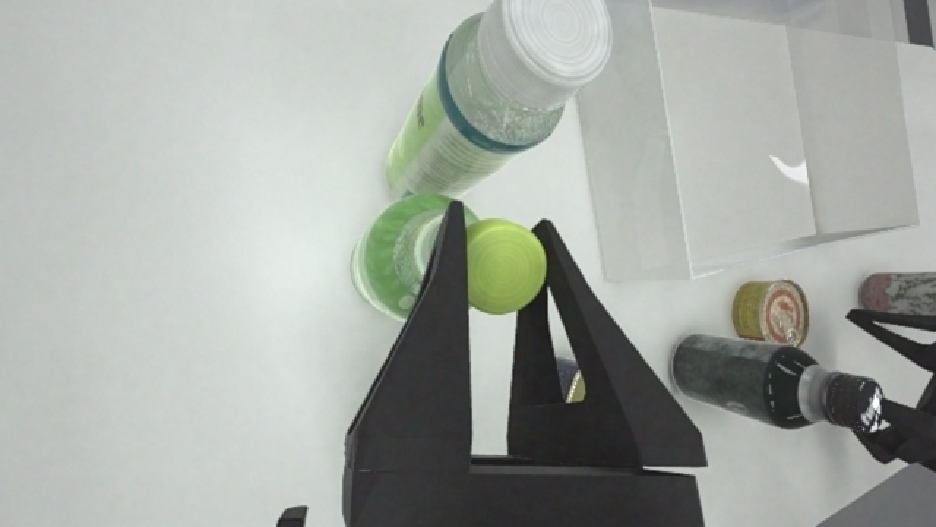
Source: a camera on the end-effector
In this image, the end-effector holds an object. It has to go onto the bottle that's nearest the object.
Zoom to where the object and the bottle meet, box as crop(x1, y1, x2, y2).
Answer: crop(400, 150, 590, 340)
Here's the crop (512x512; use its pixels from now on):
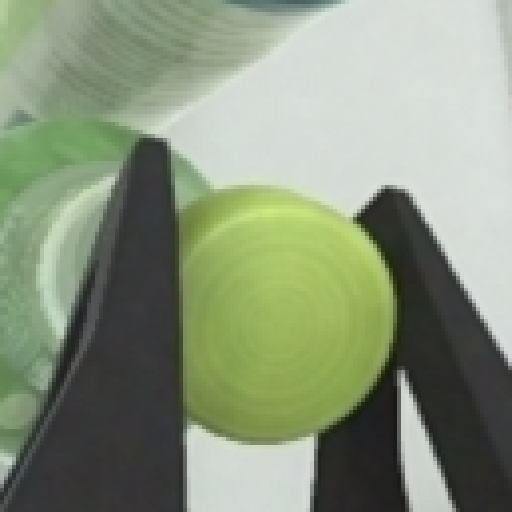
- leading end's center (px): (249, 305)
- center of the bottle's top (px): (169, 271)
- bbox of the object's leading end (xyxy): [128, 183, 363, 421]
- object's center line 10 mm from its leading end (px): (273, 323)
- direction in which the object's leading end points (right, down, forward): [-0.21, -0.21, 0.95]
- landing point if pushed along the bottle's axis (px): (217, 309)
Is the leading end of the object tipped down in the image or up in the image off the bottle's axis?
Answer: up
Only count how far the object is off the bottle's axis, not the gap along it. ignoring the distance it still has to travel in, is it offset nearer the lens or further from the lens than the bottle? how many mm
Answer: further from the lens, 5.8 mm
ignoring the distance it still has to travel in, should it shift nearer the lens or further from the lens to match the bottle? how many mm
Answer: nearer the lens, 5.8 mm
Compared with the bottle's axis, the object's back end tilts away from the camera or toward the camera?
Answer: toward
